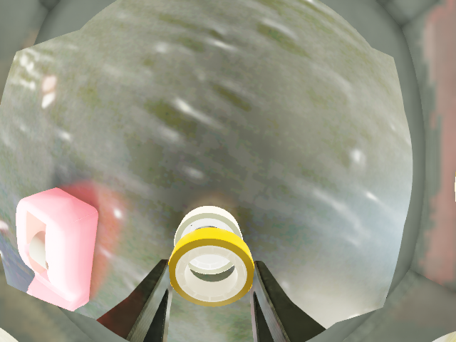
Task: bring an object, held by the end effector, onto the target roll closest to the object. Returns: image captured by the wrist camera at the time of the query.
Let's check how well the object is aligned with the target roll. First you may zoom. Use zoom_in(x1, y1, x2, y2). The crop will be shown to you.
zoom_in(150, 180, 280, 310)
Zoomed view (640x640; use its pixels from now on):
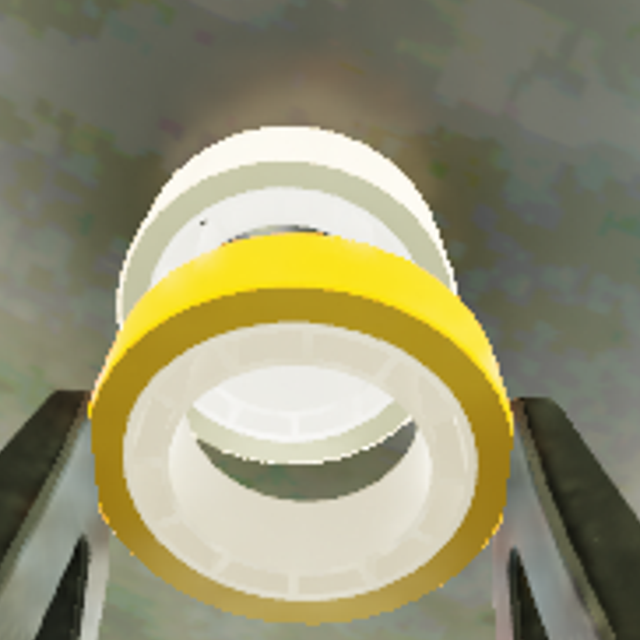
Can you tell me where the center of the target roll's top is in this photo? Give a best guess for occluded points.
(287, 321)
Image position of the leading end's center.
(302, 410)
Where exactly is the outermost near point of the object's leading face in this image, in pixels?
(312, 231)
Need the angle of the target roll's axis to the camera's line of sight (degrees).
23
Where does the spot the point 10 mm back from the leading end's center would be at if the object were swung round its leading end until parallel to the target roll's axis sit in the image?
(301, 457)
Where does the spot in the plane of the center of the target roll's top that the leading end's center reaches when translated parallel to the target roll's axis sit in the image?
(304, 346)
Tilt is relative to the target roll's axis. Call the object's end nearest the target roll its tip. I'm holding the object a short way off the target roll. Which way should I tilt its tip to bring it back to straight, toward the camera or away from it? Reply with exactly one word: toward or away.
away
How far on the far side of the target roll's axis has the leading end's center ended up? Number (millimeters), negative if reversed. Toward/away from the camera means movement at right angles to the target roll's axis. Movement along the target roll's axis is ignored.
3.2
